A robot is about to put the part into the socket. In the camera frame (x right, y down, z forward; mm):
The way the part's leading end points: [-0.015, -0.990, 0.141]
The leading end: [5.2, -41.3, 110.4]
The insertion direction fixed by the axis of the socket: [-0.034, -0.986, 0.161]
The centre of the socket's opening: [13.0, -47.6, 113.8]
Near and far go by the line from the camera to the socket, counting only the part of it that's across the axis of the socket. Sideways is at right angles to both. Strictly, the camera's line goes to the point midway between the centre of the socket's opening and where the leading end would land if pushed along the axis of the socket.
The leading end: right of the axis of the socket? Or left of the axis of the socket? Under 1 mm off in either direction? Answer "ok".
left
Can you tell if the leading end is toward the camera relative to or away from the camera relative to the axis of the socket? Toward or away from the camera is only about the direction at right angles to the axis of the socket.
toward
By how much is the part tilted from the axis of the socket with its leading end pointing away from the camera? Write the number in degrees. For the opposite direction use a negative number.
-1
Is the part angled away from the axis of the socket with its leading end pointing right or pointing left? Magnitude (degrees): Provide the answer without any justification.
right, 1°
